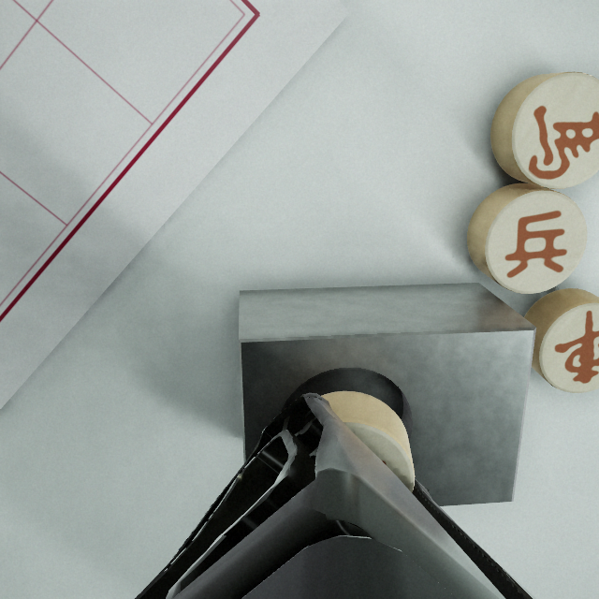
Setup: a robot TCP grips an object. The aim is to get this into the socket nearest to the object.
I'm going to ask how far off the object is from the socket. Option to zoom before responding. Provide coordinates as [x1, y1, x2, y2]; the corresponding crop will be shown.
[210, 290, 450, 530]
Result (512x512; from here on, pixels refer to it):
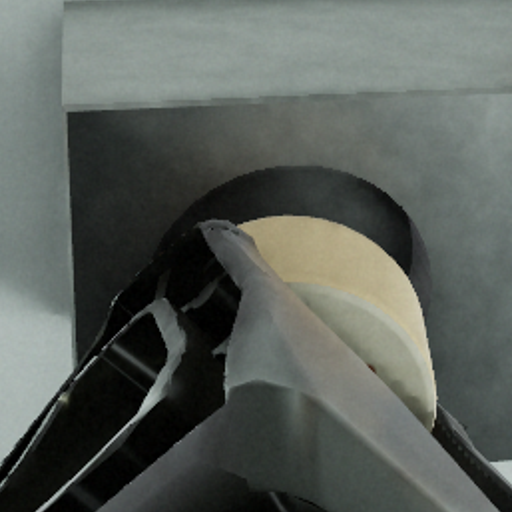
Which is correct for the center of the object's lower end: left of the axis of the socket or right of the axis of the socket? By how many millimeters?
Left, 1 mm
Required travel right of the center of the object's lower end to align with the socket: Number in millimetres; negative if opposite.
1
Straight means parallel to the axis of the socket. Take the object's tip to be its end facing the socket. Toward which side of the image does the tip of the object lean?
Right
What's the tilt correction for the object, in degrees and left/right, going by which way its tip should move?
9° left
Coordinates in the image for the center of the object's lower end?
x=291, y=326
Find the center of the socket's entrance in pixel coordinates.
x=288, y=298
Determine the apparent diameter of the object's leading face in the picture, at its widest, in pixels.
260 px
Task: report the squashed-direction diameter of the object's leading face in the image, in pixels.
223 px
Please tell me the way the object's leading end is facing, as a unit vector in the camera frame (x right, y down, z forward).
[0.07, -0.33, 0.94]
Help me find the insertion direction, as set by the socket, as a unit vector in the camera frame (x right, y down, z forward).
[-0.09, -0.32, 0.94]
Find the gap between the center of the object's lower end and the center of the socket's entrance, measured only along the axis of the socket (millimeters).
5 mm
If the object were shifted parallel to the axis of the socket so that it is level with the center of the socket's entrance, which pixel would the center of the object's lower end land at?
x=283, y=298
